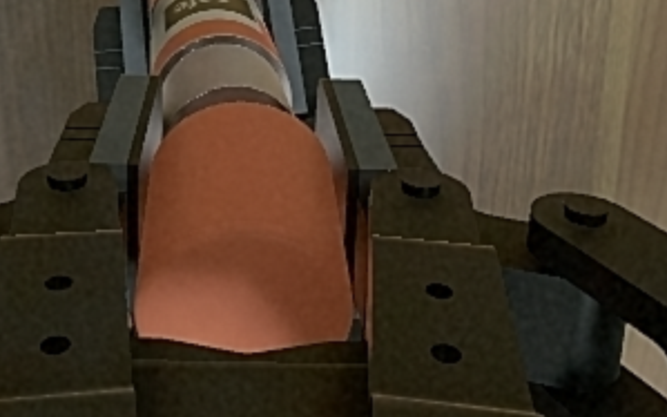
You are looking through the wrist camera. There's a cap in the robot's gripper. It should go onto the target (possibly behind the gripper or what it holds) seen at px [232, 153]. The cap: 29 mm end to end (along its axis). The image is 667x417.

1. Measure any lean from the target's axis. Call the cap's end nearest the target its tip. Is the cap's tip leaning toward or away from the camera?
It's leaning toward the camera.
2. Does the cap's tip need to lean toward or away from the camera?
It needs to lean away from the camera.
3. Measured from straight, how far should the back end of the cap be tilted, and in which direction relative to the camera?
7.8°, toward the camera
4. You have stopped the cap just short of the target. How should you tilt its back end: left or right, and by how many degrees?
Right, 6.3°
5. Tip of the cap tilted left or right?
Right
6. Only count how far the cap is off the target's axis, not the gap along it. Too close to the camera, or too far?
Too close.
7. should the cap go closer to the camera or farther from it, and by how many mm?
farther from the camera, 3.1 mm
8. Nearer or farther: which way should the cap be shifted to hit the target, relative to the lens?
Farther
